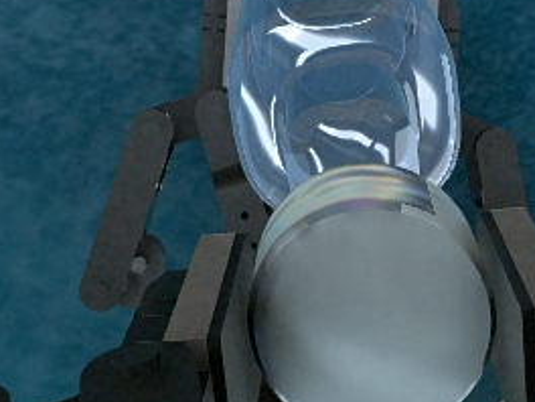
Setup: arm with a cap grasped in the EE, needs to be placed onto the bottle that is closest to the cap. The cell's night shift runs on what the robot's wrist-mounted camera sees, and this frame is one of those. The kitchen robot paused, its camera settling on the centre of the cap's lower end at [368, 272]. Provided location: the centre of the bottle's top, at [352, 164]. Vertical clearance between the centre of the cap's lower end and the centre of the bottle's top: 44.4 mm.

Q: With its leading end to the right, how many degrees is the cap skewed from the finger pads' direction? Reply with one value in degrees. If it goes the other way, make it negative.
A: -1
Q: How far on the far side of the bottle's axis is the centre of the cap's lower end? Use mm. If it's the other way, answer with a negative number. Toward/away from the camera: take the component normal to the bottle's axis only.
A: -1.7
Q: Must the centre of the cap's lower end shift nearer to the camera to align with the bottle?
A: no
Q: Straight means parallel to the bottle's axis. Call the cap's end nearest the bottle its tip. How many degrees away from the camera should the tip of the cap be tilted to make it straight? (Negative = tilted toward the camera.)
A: -7°
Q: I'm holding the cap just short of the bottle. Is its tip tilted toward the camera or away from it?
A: Away from the camera.
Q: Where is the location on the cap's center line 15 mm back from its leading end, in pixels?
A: [372, 315]
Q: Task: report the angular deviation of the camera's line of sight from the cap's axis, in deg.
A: 23°
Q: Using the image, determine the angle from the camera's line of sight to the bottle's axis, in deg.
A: 24°
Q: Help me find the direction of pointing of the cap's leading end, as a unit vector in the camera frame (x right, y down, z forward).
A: [-0.04, -0.22, 0.97]
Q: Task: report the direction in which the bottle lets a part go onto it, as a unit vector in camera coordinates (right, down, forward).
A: [-0.07, -0.33, 0.94]
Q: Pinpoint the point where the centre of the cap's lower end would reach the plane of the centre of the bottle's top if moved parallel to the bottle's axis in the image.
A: [353, 155]
